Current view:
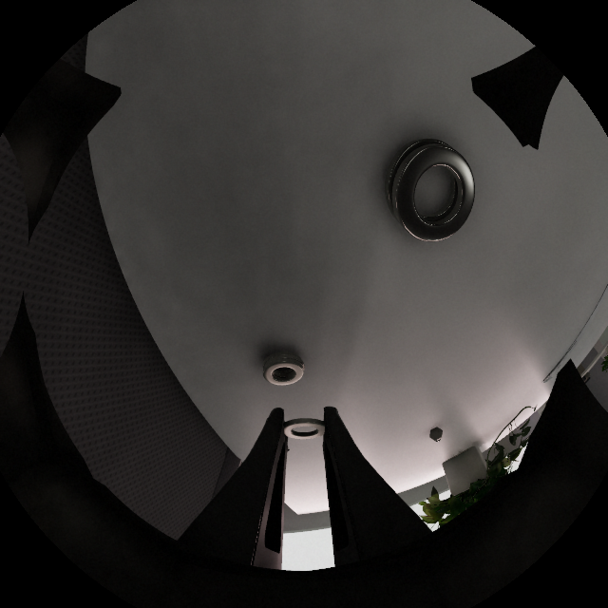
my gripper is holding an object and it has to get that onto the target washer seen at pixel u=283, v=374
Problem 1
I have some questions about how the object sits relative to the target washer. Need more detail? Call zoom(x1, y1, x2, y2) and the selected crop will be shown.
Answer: zoom(240, 320, 360, 440)
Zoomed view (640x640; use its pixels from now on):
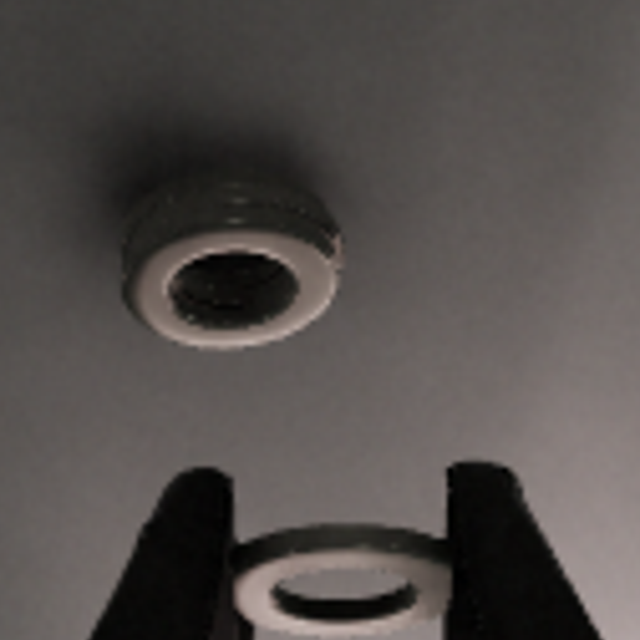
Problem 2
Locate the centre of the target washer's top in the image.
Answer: [231, 290]
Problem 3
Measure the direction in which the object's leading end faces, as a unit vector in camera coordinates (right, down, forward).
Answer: [-0.02, -0.61, 0.79]
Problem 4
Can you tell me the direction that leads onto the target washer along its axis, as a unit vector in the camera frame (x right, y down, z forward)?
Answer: [-0.13, -0.60, 0.79]
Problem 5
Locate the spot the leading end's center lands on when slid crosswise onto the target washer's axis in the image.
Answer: [260, 573]
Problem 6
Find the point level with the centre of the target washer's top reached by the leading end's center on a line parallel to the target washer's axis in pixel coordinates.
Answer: [301, 296]
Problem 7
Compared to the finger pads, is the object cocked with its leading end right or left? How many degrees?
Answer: Can't tell exactly from this view: probably between 10° left and 36° right. A closer look or another angle would help.
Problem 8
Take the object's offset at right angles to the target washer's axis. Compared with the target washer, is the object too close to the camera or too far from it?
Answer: Too far
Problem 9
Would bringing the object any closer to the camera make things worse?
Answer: No
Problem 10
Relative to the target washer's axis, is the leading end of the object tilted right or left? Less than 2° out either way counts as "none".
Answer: Right
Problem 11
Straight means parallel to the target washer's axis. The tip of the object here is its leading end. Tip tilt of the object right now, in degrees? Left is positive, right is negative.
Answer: -6°
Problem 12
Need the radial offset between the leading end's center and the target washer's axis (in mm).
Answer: 6.5
